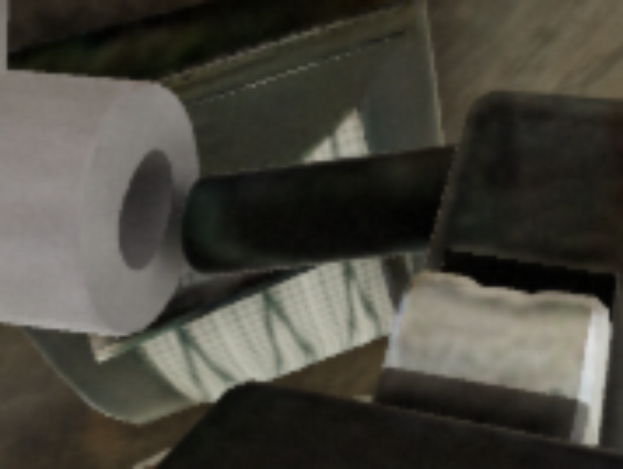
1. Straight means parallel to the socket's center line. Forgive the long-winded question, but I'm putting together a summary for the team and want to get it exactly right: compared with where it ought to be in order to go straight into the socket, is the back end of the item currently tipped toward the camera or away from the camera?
Toward
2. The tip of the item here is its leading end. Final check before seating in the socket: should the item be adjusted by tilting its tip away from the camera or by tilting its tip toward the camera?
It should be adjusted by tilting its tip 3° toward the camera.
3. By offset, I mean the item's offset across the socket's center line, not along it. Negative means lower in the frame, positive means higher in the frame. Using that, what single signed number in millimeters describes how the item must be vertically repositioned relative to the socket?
+1.6 mm
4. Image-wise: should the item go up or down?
Up
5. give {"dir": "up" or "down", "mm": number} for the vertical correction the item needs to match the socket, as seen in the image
{"dir": "up", "mm": 1.6}
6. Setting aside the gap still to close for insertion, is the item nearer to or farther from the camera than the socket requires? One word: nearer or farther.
farther
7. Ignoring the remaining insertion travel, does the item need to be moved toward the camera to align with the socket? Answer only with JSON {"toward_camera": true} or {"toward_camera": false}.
{"toward_camera": true}
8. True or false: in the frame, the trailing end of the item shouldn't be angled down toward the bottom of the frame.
False
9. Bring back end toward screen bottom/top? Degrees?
Toward screen bottom, 13°
